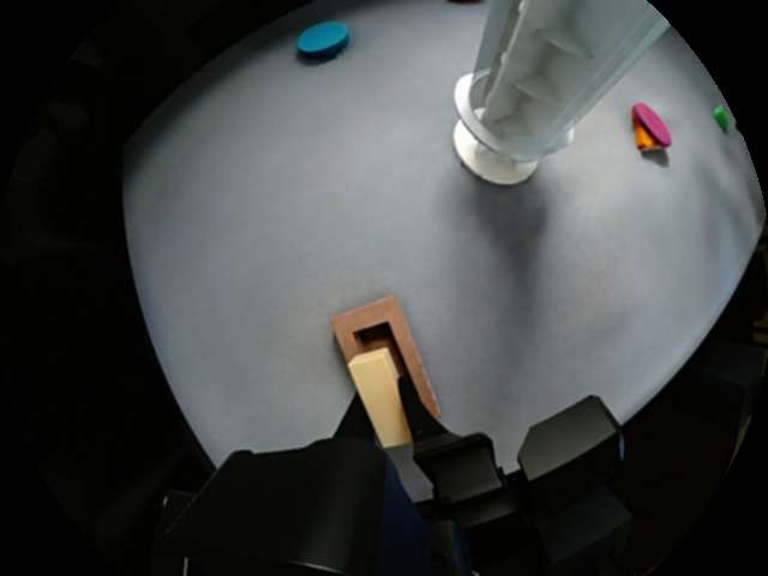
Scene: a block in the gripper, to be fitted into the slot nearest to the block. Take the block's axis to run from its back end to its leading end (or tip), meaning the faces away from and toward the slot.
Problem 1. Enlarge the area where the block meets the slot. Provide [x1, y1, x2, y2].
[260, 270, 460, 470]
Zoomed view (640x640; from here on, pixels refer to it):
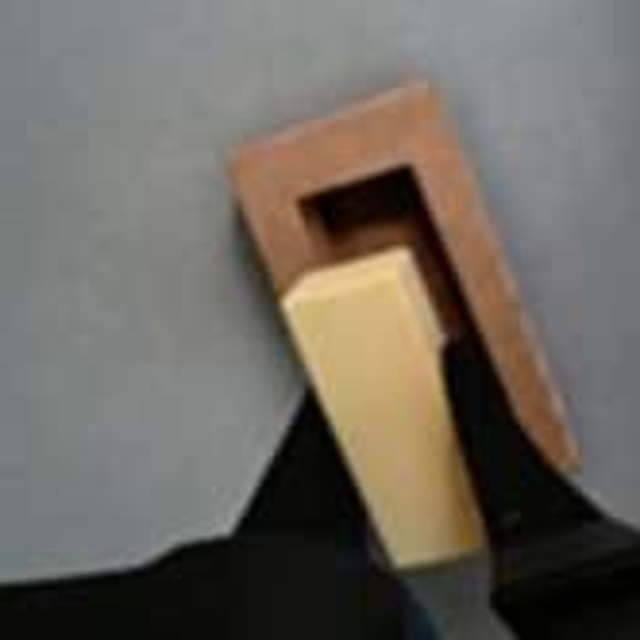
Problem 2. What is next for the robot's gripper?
Move the block 4 mm left and 12 mm towards the camera. Then slide it straight in.
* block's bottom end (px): [409, 391]
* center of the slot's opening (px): [408, 317]
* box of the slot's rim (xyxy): [297, 167, 516, 448]
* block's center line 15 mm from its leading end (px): [402, 419]
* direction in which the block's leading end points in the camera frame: [0.10, 0.02, 0.99]
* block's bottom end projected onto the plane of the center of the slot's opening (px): [413, 373]
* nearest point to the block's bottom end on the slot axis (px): [404, 332]
